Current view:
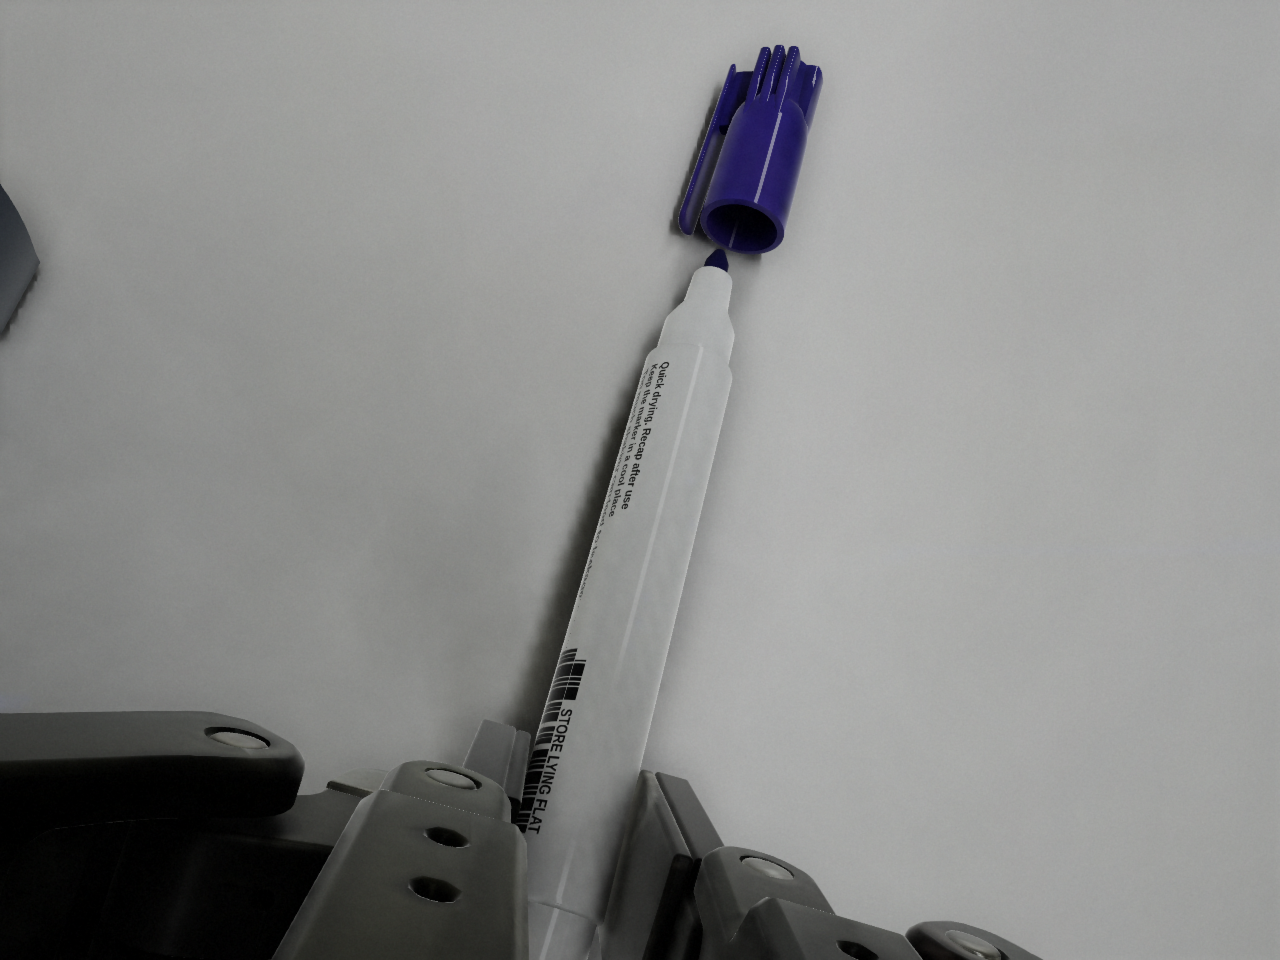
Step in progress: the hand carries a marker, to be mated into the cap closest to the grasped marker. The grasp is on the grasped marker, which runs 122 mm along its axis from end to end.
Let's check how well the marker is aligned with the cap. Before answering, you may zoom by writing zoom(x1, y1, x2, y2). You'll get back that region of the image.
zoom(600, 160, 820, 380)
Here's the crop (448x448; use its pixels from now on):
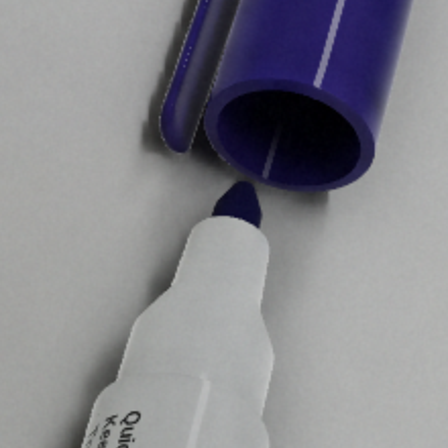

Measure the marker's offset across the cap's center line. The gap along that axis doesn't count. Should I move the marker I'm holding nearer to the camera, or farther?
I should move it nearer.

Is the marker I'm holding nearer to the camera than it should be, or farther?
It's farther than it should be.

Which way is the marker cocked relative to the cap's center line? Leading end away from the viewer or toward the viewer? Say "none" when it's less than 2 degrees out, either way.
away

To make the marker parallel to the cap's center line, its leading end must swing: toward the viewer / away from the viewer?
toward

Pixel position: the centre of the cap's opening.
(288, 139)

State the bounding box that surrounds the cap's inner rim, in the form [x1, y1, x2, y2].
[216, 90, 360, 185]

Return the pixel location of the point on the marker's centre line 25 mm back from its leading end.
(188, 398)

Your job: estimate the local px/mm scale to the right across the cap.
11.2

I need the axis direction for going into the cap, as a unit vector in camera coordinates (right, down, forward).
[0.27, -0.89, 0.36]

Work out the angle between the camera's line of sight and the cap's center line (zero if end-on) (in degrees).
53 degrees

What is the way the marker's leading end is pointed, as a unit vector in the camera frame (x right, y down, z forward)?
[0.23, -0.83, 0.50]

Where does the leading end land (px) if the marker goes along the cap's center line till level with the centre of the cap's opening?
(256, 148)
